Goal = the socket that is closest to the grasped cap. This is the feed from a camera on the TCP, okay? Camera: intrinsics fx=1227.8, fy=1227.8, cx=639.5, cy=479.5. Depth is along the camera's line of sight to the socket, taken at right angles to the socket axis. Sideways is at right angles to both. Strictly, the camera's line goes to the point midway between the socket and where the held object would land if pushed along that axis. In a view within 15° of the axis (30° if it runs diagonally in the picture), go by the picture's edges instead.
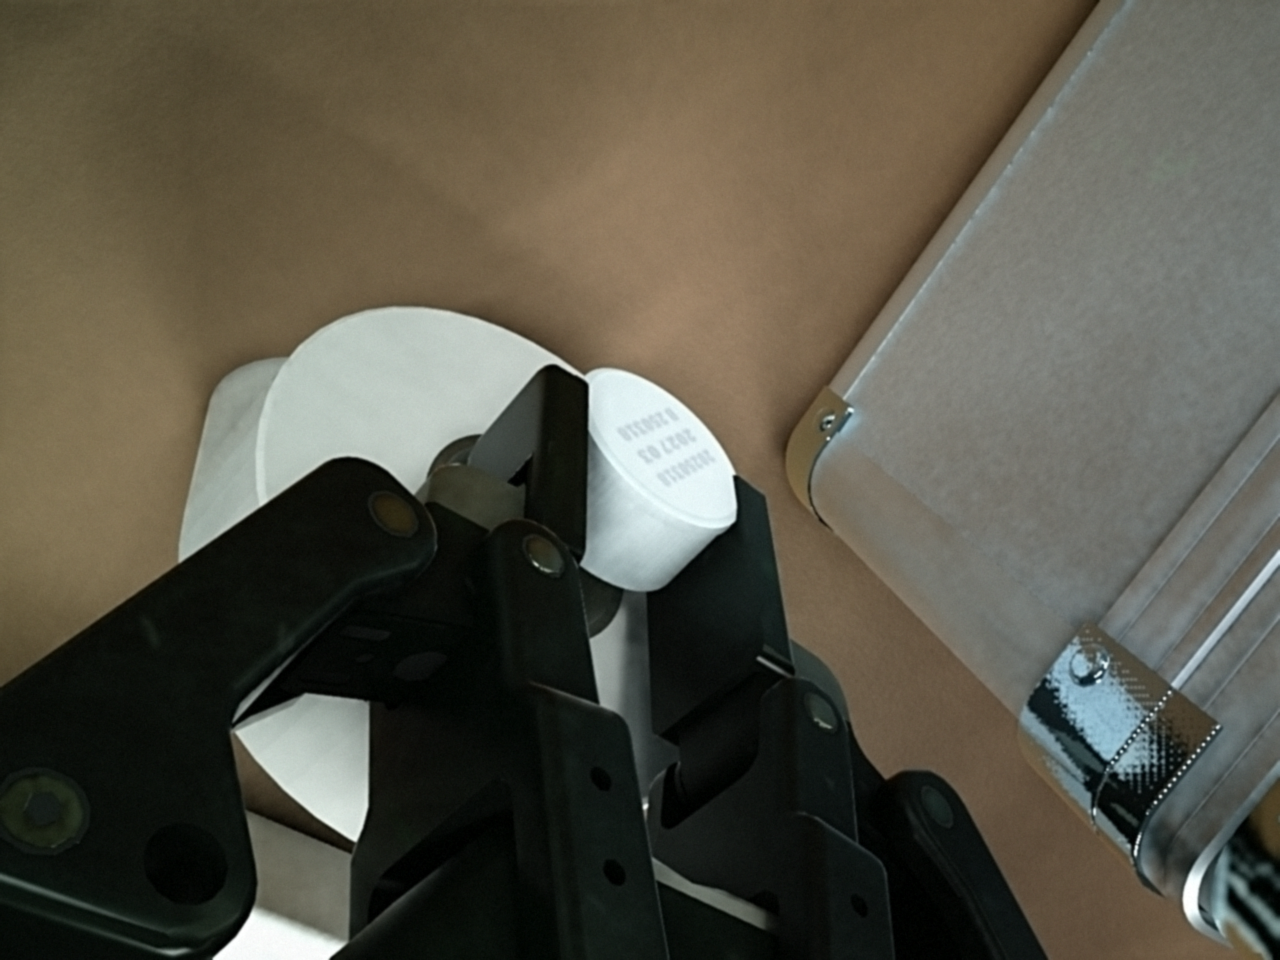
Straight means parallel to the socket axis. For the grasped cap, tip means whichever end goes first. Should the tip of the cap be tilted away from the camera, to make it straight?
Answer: Yes

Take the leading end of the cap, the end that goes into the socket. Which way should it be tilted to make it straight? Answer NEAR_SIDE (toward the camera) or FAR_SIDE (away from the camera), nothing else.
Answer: FAR_SIDE

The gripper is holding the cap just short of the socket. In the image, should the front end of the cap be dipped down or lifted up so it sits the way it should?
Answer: up

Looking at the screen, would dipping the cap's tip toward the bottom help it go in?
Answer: No

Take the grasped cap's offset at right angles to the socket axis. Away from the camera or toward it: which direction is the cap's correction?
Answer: Toward the camera.

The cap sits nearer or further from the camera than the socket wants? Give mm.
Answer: Further, 5.5 mm.

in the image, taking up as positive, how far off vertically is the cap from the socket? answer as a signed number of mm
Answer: -4.2 mm
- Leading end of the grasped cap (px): (600, 510)
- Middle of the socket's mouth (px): (529, 534)
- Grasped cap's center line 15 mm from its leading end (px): (662, 446)
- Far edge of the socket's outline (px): (579, 492)
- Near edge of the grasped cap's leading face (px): (558, 546)
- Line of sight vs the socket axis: 50°
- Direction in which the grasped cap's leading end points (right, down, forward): [-0.61, 0.63, 0.48]
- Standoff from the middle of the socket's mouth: 9.0 mm
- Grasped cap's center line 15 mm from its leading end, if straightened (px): (663, 456)
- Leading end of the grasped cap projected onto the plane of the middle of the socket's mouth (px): (564, 540)
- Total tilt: 8°
